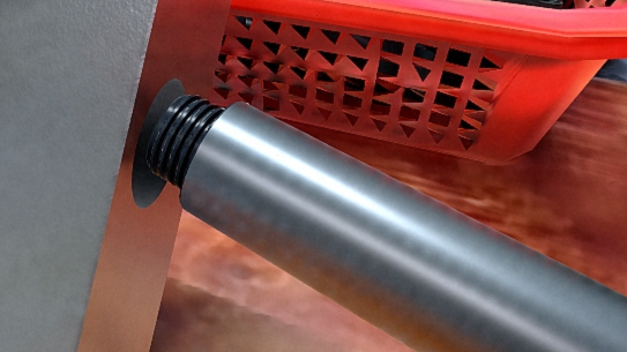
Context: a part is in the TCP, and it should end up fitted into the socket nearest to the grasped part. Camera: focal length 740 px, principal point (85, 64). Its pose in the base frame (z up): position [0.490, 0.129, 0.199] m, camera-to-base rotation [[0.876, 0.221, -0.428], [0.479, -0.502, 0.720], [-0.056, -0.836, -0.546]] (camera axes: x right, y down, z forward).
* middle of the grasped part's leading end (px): (169, 130)
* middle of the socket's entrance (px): (160, 143)
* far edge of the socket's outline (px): (179, 148)
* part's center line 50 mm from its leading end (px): (392, 255)
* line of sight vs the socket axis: 72 degrees
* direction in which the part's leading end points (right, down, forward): [-0.77, -0.42, 0.47]
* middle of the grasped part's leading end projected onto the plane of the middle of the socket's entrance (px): (149, 124)
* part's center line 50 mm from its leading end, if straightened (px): (415, 199)
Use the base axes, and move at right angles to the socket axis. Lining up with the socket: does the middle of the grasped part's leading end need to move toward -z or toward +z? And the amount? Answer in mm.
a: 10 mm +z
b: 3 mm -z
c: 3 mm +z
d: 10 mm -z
d
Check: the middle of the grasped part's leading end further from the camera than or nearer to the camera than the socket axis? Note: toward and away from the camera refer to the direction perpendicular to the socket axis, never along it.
nearer
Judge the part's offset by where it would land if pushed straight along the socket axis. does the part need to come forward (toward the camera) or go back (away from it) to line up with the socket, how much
back, 11 mm
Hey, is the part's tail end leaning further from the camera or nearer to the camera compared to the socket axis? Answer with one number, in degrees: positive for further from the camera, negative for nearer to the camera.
-3
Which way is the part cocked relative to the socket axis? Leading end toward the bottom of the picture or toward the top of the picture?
up
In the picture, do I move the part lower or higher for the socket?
Move it lower in the picture.
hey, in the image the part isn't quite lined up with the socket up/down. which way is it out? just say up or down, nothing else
up
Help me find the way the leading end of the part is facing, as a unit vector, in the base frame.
[-0.97, 0.18, 0.14]
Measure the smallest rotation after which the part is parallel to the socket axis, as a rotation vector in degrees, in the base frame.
[0, -8, 11]
